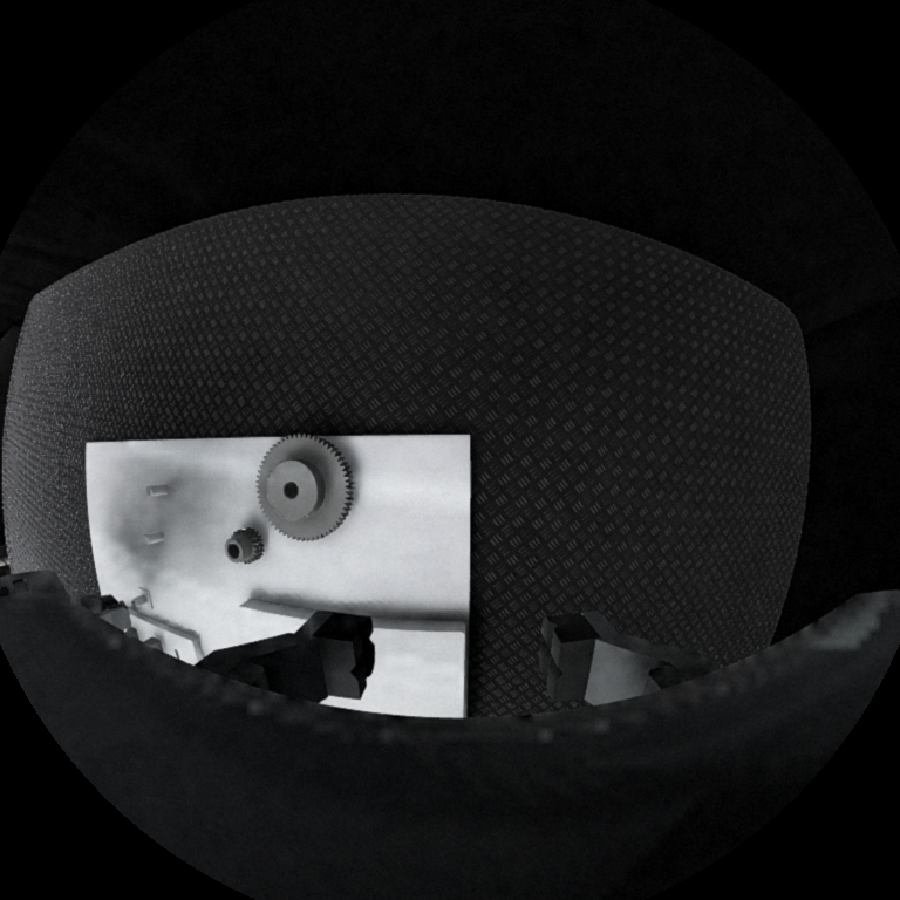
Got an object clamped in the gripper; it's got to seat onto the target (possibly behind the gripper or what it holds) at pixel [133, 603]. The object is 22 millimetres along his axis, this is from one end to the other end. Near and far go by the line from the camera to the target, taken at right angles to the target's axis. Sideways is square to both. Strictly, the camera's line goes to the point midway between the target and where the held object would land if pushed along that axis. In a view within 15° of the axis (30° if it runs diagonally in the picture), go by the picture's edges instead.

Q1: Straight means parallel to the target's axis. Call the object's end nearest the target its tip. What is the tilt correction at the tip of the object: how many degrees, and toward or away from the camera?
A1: 16° away from the camera
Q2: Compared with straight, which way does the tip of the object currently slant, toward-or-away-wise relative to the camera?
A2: Toward the camera
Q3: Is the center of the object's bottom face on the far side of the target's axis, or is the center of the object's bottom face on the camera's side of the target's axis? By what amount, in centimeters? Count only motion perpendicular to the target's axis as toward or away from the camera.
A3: Can't tell exactly from this view: somewhere between 1.00 cm to the camera's side and 0.10 cm to the far side. A closer look or another angle would help.
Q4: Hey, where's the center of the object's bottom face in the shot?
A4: (125, 607)
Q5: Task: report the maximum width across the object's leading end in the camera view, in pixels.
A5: 18 px
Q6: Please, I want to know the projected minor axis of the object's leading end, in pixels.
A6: 3 px
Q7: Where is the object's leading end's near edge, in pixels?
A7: (127, 607)
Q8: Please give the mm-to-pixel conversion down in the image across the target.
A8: 1.2
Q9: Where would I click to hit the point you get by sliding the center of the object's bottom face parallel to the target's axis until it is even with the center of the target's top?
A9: (134, 604)
